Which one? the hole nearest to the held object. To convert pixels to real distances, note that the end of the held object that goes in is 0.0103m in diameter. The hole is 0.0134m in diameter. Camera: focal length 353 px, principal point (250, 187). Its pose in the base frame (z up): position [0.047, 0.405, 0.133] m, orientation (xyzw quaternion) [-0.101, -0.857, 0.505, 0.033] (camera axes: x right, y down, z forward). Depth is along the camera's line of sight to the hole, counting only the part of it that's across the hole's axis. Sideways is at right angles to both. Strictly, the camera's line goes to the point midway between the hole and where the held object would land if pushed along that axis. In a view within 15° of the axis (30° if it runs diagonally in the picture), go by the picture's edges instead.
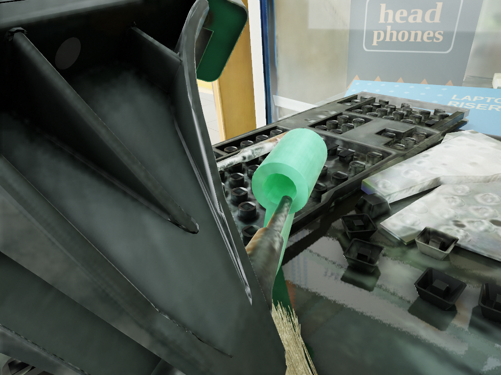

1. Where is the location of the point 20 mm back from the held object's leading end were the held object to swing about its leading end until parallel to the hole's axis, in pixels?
(269, 232)

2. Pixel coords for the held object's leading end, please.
(286, 200)

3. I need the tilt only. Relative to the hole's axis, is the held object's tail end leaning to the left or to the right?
Right

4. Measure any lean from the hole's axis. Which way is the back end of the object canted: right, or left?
It's canted right.

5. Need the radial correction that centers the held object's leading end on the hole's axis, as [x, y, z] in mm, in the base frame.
[3.2, -2.1, 2.5]

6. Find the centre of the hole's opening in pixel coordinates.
(279, 189)

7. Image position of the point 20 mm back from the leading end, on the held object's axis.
(272, 233)

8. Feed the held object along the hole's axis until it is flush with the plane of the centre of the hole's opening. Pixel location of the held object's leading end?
(288, 196)

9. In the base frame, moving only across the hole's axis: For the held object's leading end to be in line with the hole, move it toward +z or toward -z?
+z

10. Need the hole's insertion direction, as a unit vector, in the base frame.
[-0.54, -0.84, 0.00]

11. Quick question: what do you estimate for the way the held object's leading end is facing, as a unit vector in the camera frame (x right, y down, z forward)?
[0.32, -0.49, 0.81]
